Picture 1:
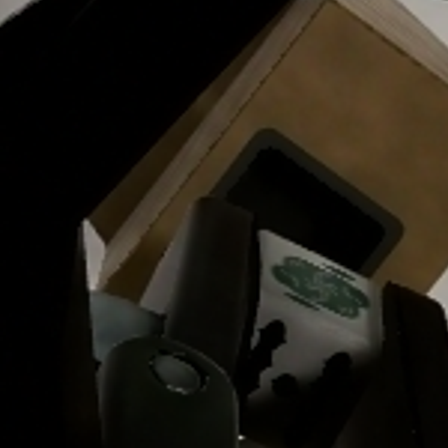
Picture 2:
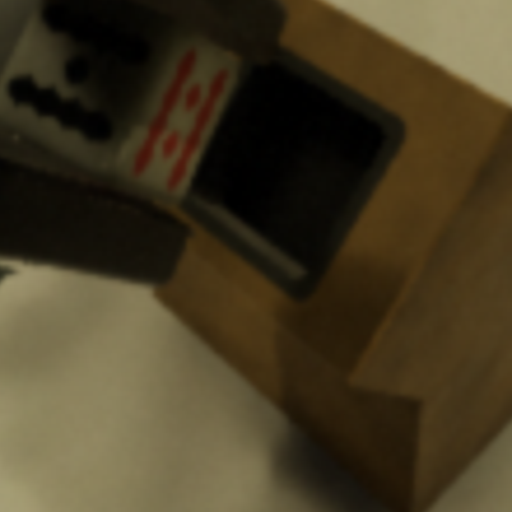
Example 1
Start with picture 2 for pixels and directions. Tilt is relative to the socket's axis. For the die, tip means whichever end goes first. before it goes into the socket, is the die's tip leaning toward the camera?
no

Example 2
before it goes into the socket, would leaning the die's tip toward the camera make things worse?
no

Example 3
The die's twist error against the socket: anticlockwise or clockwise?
The twist error is anticlockwise.

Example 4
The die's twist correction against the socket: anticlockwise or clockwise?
The twist correction is clockwise.

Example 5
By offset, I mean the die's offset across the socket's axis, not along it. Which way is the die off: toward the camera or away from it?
Away from the camera, 1.5 mm.

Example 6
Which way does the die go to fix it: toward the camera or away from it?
Toward the camera, 1.5 mm.

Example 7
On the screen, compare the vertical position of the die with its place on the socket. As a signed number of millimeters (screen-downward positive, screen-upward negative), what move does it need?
-0.6 mm

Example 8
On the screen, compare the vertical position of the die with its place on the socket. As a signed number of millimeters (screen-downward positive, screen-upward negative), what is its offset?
+0.6 mm
